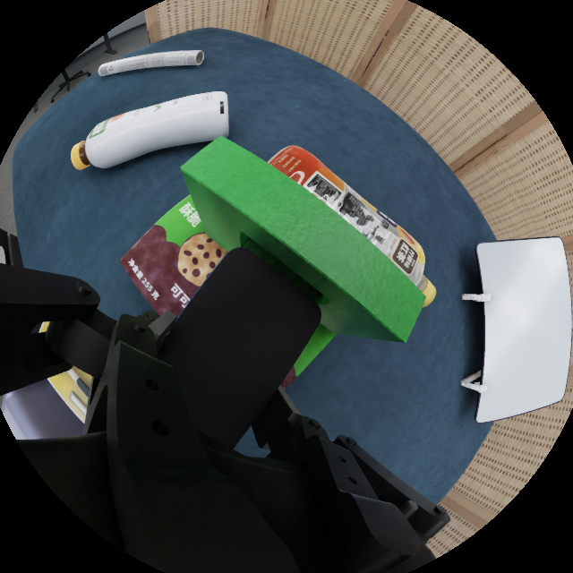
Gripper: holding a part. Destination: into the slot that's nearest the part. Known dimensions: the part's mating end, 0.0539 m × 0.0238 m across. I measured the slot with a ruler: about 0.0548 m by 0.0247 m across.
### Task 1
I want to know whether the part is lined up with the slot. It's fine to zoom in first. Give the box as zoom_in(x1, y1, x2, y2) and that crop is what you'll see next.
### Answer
zoom_in(100, 120, 410, 430)
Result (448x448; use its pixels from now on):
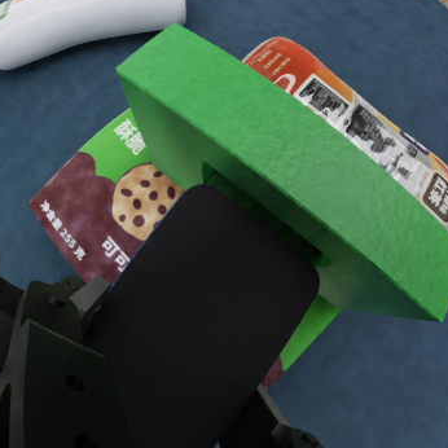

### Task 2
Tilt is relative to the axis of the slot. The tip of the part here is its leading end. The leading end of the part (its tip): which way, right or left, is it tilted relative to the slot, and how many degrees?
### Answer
Left, 2°

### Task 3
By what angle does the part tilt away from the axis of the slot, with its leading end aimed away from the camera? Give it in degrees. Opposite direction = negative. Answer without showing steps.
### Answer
+1

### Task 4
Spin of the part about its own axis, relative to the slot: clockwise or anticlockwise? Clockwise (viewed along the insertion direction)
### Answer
Clockwise

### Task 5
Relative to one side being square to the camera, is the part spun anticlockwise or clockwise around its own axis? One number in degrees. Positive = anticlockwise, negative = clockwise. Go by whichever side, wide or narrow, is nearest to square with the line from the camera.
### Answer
-15
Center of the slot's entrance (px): (263, 219)
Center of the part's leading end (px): (258, 227)
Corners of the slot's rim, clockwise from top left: (201, 158), (337, 264), (312, 268), (202, 183)
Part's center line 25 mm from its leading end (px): (215, 290)
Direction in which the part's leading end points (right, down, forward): [0.55, -0.80, 0.24]
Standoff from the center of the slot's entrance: 4.3 mm
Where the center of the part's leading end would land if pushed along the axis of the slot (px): (265, 218)
